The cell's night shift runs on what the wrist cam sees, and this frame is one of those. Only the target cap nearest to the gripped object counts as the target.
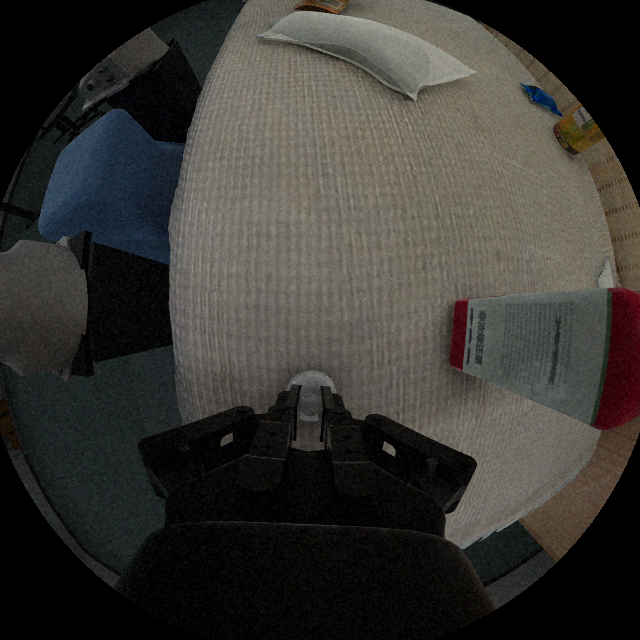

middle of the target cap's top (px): (310, 399)
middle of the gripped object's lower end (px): (310, 401)
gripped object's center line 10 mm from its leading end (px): (309, 409)
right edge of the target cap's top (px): (336, 401)
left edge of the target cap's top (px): (285, 396)
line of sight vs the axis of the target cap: 21.4°
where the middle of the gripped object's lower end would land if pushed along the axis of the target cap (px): (310, 399)
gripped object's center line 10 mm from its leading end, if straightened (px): (309, 407)
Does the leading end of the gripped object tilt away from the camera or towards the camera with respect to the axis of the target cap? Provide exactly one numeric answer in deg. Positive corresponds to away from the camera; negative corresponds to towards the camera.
-9.1
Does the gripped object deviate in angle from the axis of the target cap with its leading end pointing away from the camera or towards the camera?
towards
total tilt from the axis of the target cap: 9.1°
